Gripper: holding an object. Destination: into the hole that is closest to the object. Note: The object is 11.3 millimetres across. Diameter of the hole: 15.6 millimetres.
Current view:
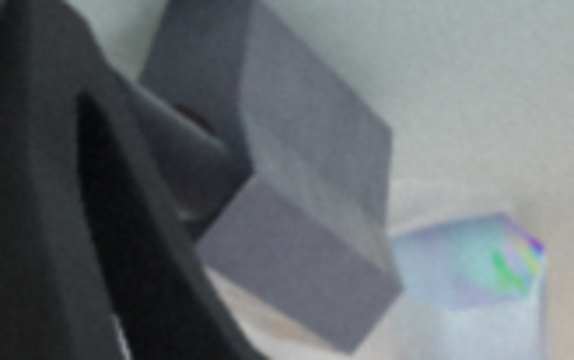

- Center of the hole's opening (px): [167, 159]
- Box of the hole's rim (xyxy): [118, 104, 218, 216]
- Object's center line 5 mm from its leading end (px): [178, 166]
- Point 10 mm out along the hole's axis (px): [133, 135]
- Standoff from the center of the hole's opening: 1 mm
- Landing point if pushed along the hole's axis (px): [199, 180]
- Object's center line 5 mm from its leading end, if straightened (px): [178, 165]
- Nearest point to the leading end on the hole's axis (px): [163, 156]
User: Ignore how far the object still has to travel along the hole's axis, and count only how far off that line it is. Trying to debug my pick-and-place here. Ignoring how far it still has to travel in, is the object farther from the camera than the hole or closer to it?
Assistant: Closer
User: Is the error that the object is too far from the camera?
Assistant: No
